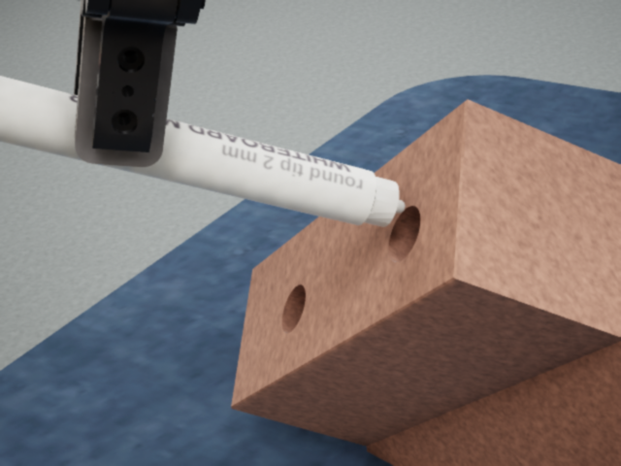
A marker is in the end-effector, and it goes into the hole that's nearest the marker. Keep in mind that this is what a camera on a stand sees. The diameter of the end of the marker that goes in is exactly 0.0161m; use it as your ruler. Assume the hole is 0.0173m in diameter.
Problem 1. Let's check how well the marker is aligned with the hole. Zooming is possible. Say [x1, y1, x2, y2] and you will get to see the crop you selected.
[220, 50, 490, 320]
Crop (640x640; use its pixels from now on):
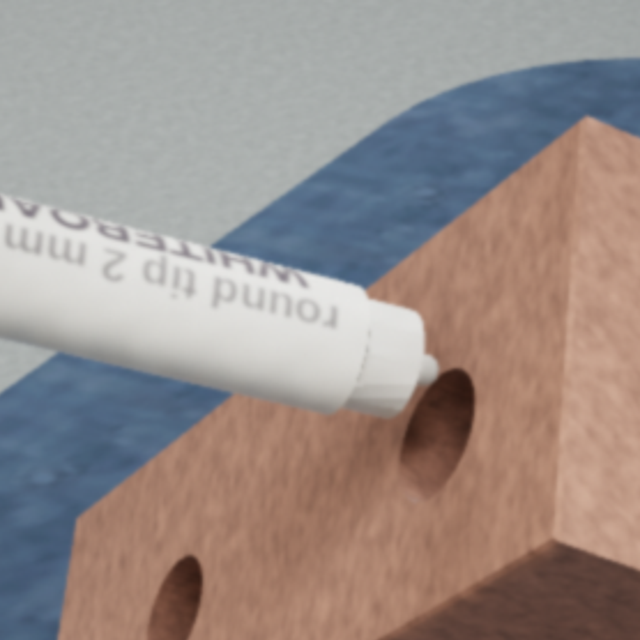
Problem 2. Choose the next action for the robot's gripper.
Tilt the marker's back end 6 deg toward the top of the picture and 2 deg nearer to the camera, pivoting on its leading end. Move the marker 7.0 mm toward the bottom of the picture. Then guide it straight in.
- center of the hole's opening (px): [436, 435]
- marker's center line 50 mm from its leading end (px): [51, 279]
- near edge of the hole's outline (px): [466, 446]
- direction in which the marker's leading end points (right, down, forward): [0.92, 0.21, 0.33]
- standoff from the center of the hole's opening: 2.8 mm
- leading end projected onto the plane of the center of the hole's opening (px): [456, 381]
